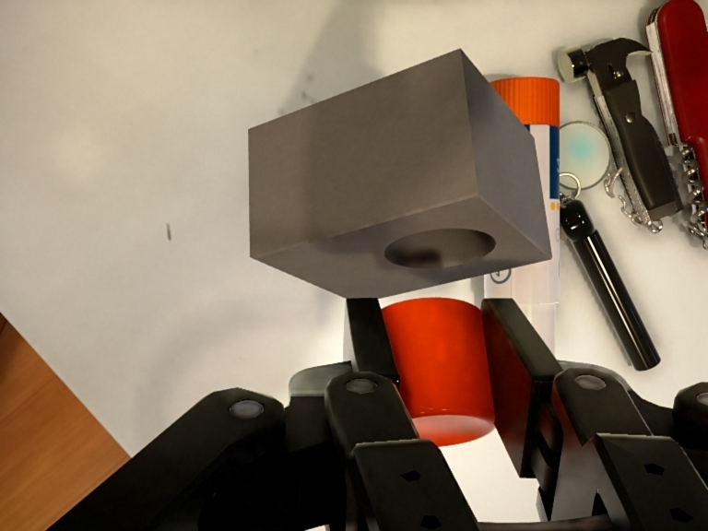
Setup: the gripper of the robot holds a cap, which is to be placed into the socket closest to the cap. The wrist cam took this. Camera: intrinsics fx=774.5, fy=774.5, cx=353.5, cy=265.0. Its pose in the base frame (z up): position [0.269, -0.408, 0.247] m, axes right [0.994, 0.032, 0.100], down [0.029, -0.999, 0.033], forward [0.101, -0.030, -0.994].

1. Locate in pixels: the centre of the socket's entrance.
(439, 249)

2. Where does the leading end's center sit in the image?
(423, 323)

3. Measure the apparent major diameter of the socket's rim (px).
112 px

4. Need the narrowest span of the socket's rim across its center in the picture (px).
38 px

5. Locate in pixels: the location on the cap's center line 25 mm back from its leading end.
(434, 431)

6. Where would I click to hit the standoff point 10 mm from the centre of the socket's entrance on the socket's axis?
(443, 287)

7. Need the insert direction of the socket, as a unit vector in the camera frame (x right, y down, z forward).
[-0.06, -0.94, 0.34]

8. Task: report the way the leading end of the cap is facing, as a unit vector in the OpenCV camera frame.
[-0.05, -0.88, 0.48]

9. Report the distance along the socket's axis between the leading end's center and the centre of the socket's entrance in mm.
22 mm

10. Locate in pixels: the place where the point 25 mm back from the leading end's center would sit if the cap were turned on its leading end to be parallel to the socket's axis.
(434, 434)

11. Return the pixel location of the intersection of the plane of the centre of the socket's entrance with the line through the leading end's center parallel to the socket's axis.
(415, 231)

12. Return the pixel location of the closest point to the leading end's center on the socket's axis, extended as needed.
(448, 335)

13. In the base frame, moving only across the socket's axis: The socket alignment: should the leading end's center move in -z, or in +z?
-z

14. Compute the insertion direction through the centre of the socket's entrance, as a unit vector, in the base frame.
[-0.05, 0.93, -0.37]

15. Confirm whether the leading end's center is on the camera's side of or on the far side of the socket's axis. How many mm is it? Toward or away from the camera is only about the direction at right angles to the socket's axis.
camera's side, 14 mm

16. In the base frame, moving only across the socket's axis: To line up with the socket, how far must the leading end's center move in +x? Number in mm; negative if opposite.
+8

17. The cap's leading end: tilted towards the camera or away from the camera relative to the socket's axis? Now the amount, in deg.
away, 8.7°

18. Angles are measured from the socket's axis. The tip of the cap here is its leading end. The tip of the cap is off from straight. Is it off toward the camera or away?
away
